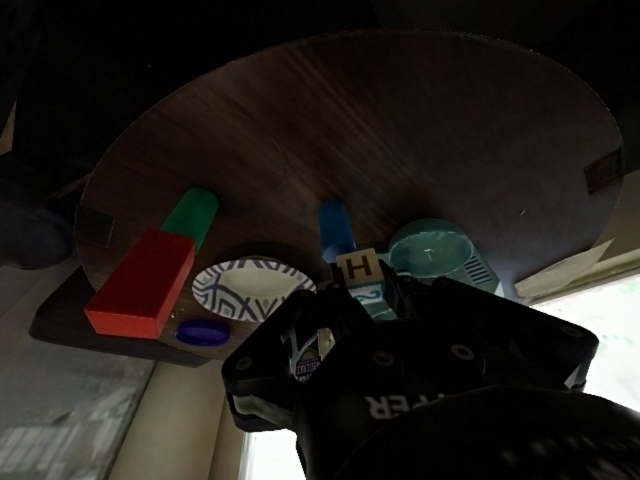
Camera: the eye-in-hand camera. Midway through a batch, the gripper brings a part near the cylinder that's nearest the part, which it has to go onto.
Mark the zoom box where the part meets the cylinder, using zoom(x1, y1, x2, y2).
zoom(310, 220, 410, 320)
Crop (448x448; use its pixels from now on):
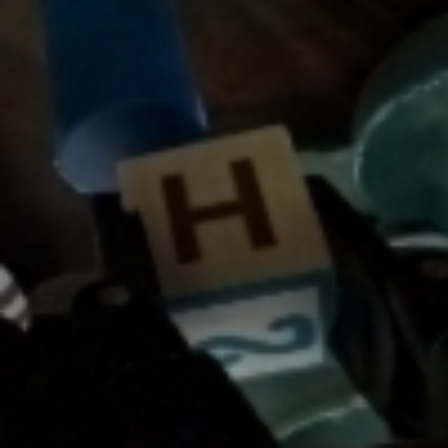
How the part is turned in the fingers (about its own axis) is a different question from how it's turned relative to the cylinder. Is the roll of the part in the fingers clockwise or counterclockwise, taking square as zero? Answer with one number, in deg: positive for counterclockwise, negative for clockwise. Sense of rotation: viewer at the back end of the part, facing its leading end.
12.1
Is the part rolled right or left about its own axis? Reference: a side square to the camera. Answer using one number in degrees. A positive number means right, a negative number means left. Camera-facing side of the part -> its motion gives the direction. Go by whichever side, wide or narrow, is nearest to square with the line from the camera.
1.2
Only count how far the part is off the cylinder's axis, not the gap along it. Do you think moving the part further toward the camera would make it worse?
No
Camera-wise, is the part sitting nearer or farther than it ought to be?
farther
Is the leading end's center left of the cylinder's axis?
no
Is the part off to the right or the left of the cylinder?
It's off to the right.
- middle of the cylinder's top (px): (133, 154)
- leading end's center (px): (207, 190)
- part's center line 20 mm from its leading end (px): (231, 282)
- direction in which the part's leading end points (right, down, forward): [-0.07, -0.70, 0.71]
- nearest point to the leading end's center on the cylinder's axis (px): (139, 188)
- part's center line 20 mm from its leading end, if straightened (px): (231, 283)
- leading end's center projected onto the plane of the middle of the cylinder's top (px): (199, 156)
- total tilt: 1.0°
